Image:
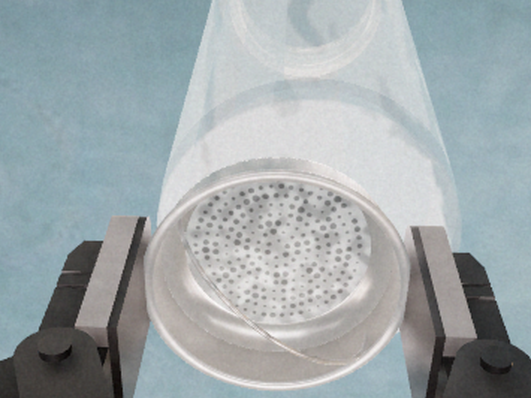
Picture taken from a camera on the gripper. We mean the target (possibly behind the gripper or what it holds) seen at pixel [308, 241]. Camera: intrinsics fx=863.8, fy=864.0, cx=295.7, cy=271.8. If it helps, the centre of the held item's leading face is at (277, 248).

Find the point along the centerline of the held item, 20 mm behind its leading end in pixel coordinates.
(276, 306)

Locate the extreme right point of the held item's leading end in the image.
(380, 249)

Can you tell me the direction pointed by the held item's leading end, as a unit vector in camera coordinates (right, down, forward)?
[-0.01, -0.57, 0.82]

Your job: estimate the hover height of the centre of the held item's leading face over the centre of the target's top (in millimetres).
10 mm

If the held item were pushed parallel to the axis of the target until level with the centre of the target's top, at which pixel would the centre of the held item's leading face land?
(279, 223)

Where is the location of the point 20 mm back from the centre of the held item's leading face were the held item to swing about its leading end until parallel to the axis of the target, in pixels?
(275, 307)

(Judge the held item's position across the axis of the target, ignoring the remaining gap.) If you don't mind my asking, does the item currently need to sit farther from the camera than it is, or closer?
farther
